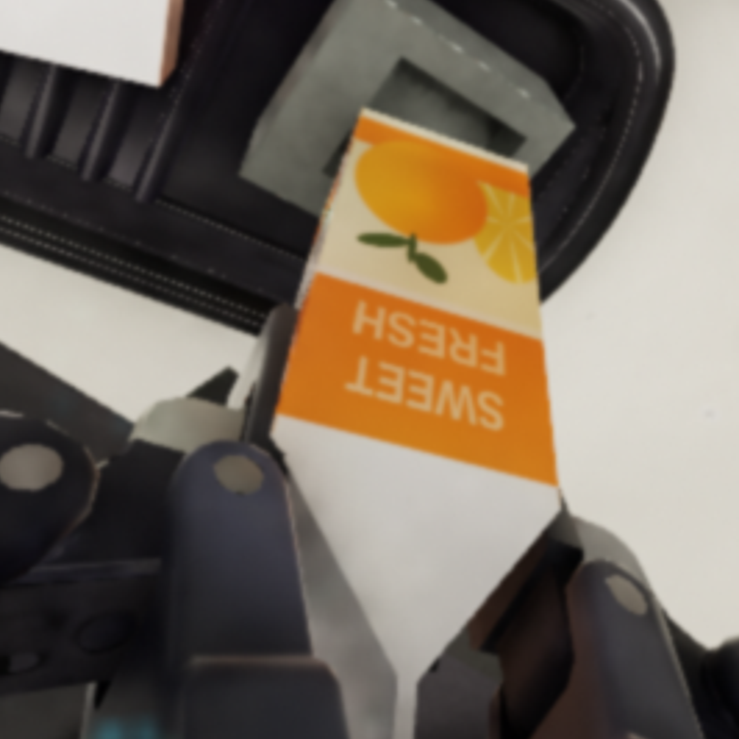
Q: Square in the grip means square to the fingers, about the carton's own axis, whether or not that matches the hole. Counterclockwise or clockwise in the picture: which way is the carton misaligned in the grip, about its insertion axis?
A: counterclockwise
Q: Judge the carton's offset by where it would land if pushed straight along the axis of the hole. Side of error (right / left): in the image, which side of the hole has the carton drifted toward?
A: Left
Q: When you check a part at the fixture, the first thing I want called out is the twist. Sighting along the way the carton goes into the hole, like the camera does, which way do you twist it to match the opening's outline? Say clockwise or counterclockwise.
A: clockwise
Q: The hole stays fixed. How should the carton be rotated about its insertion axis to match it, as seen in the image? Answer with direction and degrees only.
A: clockwise 15 degrees
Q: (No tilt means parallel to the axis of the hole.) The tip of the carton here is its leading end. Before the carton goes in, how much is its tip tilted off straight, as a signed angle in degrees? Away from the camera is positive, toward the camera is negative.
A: -8°
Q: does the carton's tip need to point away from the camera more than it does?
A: yes
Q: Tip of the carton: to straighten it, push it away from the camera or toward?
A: Away
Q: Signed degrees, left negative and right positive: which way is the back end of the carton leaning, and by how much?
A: -9°
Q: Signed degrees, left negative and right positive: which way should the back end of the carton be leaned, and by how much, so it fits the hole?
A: +9°
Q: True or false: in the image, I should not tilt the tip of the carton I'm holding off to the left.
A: False
